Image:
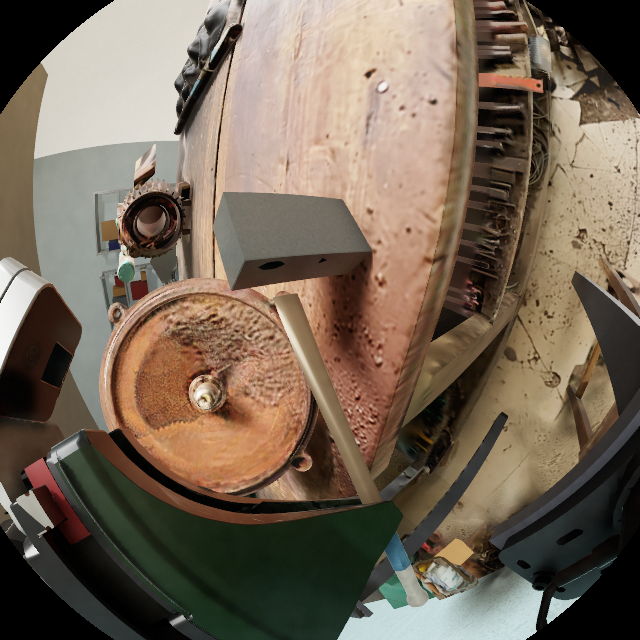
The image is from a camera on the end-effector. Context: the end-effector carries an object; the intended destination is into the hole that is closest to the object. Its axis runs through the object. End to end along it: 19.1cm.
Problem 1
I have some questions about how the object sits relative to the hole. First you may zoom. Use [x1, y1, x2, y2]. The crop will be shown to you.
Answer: [220, 230, 370, 380]
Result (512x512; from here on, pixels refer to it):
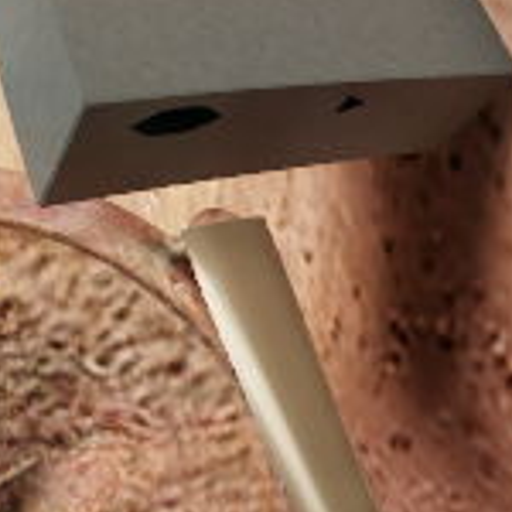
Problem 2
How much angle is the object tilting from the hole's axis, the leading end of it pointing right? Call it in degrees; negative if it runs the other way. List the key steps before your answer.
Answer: Leading end at (222, 222)
30 mm back along its center line: (307, 434)
If it were straight, that would be at (309, 433)
The difference has a component of 2.0 px left
At about 8.0 px/mm, that's 2.0 / 8.0 = 0.2 mm
Its tail end leans asin(0.2 / 30) = 0° that way
Final answer: 0
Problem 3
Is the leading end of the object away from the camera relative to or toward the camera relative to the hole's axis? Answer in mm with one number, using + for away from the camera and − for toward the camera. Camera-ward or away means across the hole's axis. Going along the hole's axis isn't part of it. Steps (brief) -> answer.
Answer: Leading end at (222, 222), hole at (177, 121)
Gap along the axis ≈ 12.7 mm
Pushed straight in, it lands at (190, 141)
Its miss has a component of 24.1 px away from the camera
Scale that way ≈ 3.27 px/mm
Offset = 24.1 / 3.27 = 7.4 mm
Final answer: 7.4
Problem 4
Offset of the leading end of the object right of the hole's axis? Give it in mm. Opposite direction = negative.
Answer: 0.7
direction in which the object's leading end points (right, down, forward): [-0.38, -0.90, 0.20]
